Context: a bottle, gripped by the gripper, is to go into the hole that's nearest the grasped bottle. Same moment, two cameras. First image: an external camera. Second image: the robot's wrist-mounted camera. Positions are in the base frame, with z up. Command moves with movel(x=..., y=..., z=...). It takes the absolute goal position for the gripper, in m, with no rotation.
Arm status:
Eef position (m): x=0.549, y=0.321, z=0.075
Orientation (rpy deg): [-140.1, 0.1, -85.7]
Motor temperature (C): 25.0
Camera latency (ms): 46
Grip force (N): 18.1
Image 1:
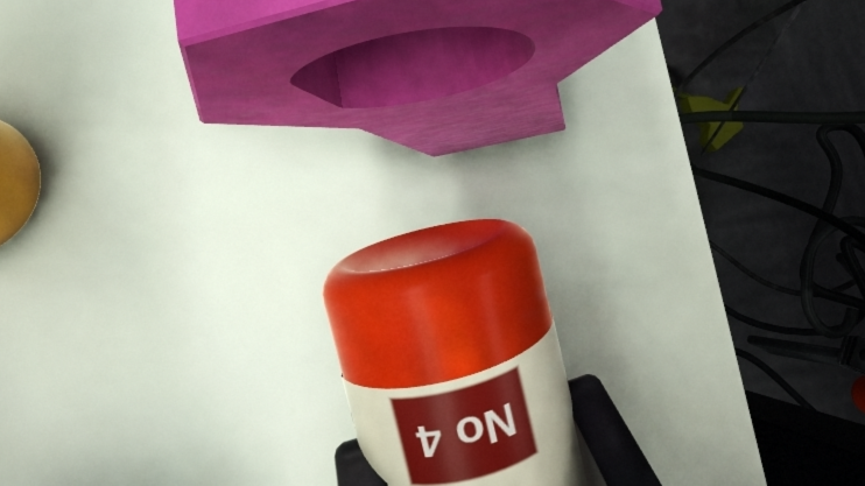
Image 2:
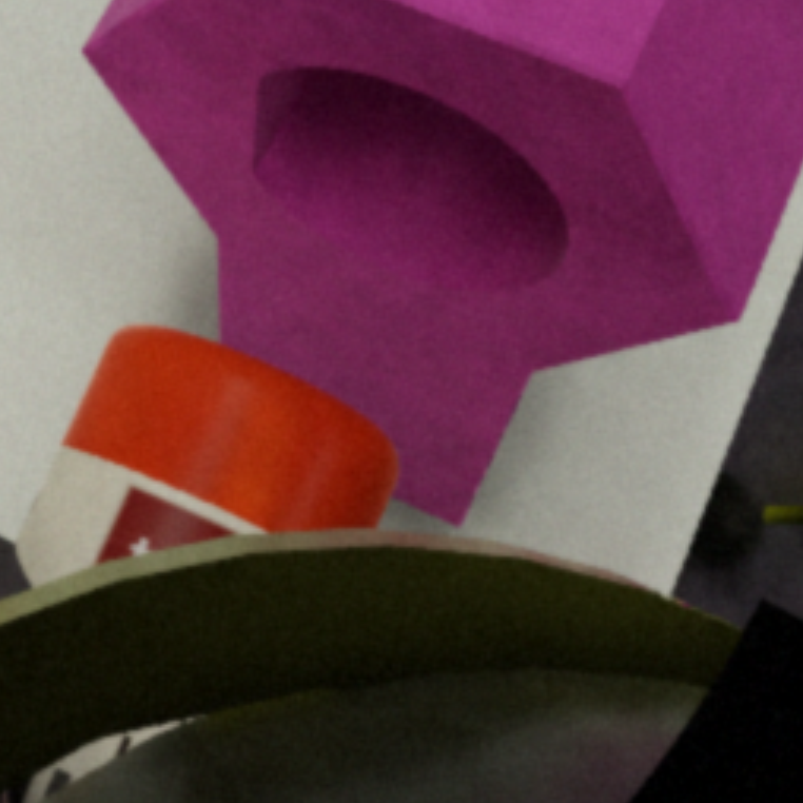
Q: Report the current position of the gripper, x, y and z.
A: x=0.549, y=0.321, z=0.075
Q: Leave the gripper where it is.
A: movel(x=0.549, y=0.321, z=0.075)
